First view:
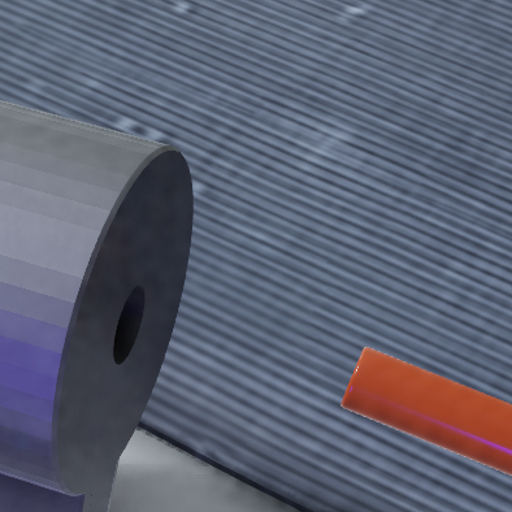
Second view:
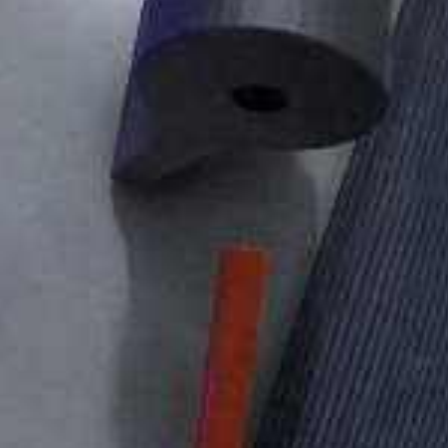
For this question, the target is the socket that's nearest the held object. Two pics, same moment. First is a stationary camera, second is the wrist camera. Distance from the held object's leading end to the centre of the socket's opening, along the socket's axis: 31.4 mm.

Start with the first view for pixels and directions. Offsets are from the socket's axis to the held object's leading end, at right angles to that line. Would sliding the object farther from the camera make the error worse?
No
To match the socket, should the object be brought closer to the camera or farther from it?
Farther
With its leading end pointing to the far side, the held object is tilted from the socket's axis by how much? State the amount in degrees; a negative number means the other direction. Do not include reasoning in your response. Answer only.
-7
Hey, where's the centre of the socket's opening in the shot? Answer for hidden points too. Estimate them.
x=129, y=324
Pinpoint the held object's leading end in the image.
x=352, y=376
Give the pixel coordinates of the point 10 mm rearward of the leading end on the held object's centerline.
x=424, y=405
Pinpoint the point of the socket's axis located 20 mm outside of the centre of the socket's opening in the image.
x=268, y=365
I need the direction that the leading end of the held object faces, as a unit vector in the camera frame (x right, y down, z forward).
[-0.92, -0.38, 0.12]
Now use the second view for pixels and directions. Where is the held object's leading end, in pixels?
x=244, y=249
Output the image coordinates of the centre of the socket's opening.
x=259, y=99
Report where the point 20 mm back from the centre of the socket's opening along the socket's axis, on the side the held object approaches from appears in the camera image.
x=248, y=193
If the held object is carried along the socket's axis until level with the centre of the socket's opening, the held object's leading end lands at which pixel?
x=262, y=93
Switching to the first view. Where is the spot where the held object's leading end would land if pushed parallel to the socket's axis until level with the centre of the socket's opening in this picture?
x=129, y=311
